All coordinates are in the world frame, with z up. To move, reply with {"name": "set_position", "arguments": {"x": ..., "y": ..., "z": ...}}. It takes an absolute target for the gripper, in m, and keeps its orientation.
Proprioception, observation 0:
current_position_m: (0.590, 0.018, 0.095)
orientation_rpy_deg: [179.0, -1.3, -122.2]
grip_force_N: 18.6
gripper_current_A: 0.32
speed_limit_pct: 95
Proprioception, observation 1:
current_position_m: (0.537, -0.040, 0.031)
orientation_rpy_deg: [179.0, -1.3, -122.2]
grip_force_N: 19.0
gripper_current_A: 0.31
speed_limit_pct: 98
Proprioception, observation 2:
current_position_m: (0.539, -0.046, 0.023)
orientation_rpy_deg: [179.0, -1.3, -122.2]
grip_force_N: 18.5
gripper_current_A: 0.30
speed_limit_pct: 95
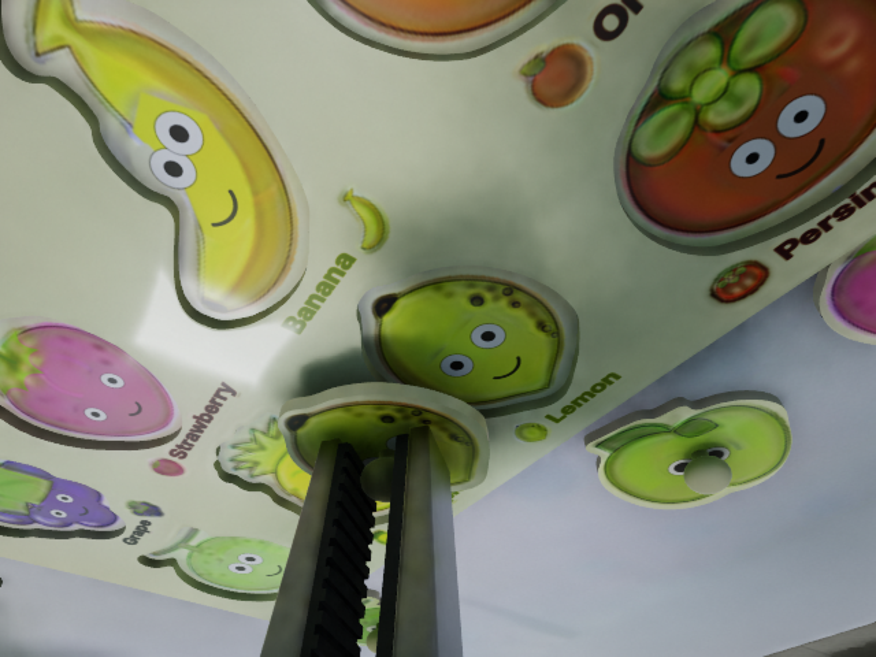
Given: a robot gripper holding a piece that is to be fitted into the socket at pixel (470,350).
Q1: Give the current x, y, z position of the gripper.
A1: (0.539, -0.046, 0.023)
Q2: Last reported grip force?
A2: 18.5 N
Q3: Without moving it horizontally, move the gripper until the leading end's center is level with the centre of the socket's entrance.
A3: {"name": "set_position", "arguments": {"x": 0.539, "y": -0.046, "z": 0.013}}
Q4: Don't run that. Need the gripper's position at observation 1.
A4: (0.537, -0.040, 0.031)
